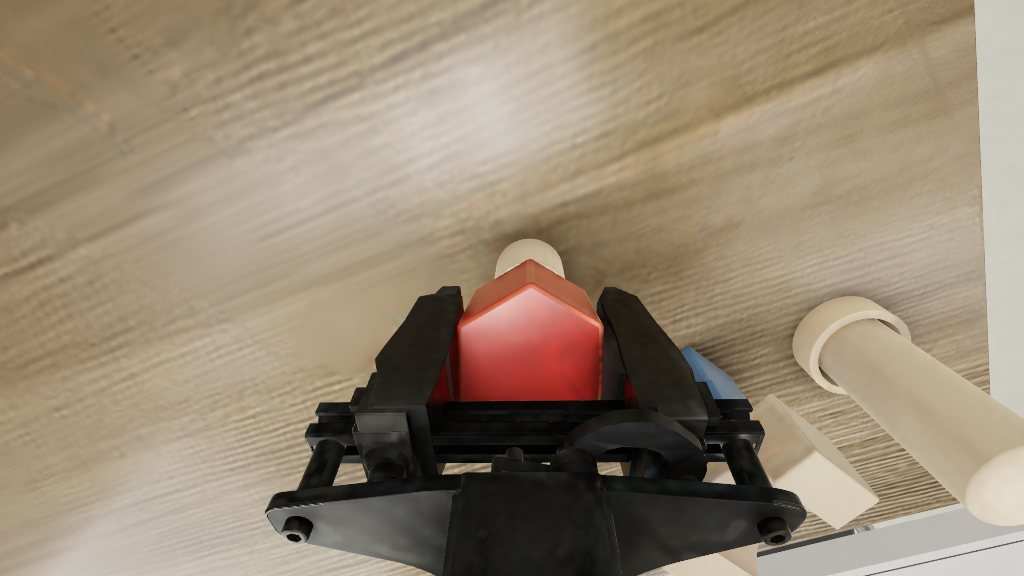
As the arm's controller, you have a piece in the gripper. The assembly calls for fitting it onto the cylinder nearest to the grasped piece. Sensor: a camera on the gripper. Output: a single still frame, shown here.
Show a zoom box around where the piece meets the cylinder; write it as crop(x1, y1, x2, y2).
crop(390, 240, 640, 490)
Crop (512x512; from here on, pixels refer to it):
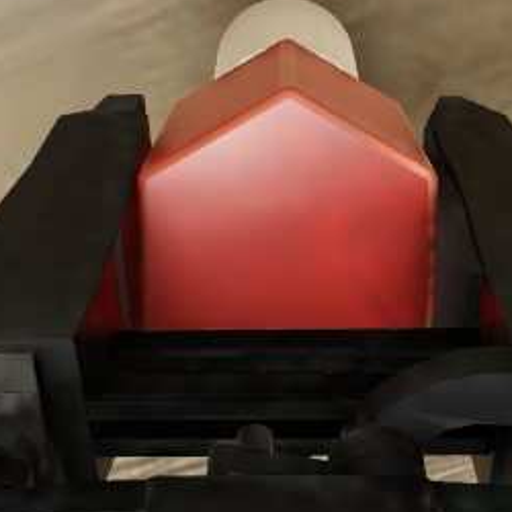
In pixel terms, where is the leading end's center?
(286,168)
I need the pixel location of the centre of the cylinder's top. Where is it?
(286,119)
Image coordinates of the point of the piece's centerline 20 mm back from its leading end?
(287,207)
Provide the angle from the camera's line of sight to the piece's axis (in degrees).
17
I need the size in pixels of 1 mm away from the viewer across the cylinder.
5.0
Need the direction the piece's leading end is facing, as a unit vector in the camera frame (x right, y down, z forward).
[0.03, -0.22, 0.98]
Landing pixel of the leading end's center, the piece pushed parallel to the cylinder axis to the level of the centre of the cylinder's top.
(285,127)
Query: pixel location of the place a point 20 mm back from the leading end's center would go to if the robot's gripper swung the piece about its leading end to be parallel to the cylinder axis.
(287,229)
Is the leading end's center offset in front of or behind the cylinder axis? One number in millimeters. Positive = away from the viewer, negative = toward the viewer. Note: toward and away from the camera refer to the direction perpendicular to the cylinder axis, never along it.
2
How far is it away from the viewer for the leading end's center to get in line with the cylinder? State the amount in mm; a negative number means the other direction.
-2
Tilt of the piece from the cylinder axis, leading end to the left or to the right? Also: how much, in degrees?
0°
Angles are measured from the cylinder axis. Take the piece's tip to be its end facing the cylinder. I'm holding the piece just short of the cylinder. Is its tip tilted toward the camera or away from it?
Away from the camera.
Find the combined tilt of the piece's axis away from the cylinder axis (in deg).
10
